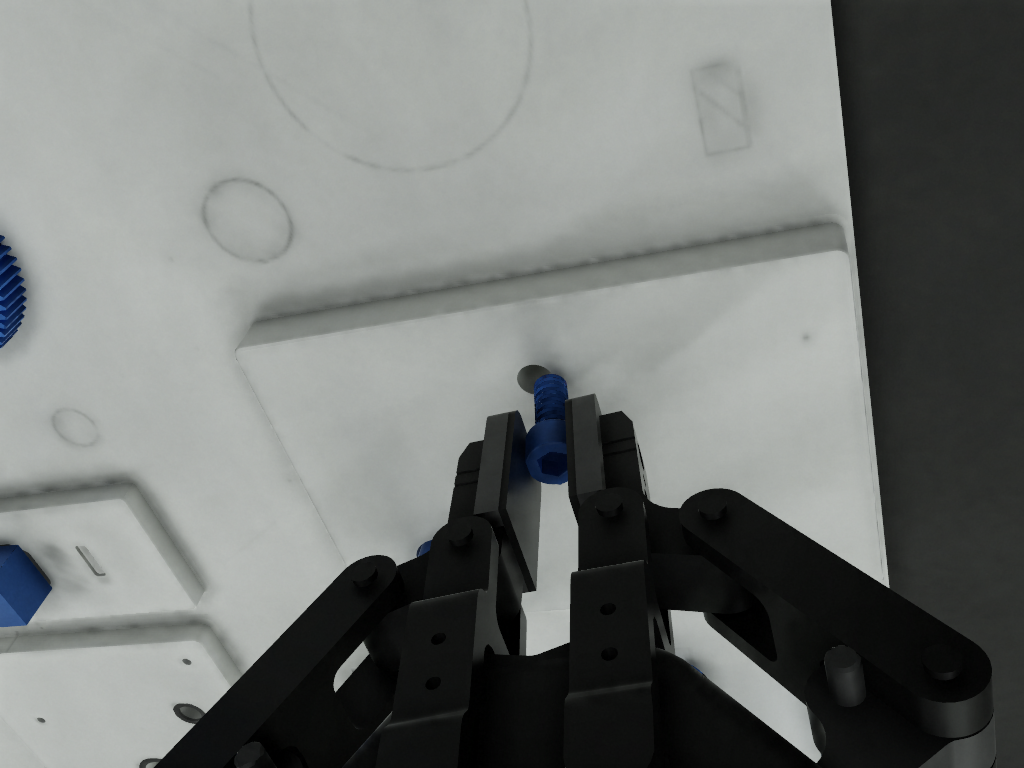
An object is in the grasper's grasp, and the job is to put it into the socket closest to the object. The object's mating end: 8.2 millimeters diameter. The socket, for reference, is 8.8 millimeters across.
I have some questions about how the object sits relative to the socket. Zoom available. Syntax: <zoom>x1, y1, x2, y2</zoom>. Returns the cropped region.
<zoom>460, 300, 620, 460</zoom>
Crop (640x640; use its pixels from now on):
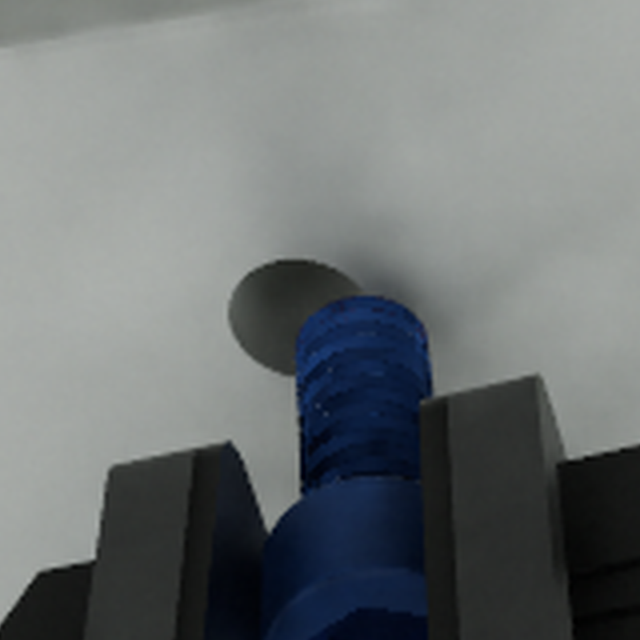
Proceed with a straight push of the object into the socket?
Not yet. Swing the object's tail end 9° to the left, pivoting on its leading end. Move the object 3.9 mm to the left and 0.9 mm away from the viewer. Then guide it straight in.
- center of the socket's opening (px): [301, 320]
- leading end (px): [361, 343]
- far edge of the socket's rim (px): [288, 376]
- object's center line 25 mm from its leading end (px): [377, 616]
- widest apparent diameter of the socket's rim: 145 px
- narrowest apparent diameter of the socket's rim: 115 px
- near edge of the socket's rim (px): [313, 263]
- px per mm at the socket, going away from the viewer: 12.9
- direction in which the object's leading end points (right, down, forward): [-0.01, -0.61, 0.80]
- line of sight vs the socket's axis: 37°
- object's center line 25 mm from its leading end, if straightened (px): [304, 611]
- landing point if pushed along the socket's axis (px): [365, 322]
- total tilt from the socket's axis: 9°
